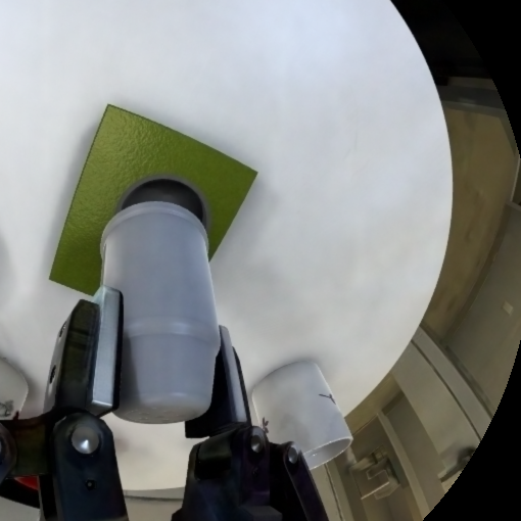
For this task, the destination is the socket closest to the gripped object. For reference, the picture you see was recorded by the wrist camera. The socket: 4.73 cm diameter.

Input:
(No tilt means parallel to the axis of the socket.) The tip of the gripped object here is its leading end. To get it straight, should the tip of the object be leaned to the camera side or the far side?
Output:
Lean it 16° to the far side.
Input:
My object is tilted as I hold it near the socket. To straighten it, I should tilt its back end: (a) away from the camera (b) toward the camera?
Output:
b
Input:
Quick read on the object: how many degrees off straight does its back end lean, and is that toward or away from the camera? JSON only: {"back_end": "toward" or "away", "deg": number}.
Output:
{"back_end": "away", "deg": 16}
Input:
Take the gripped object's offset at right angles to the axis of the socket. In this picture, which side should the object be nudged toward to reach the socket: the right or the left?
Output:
It should be nudged toward the right.
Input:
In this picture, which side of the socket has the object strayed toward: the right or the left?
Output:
It has strayed toward the left.
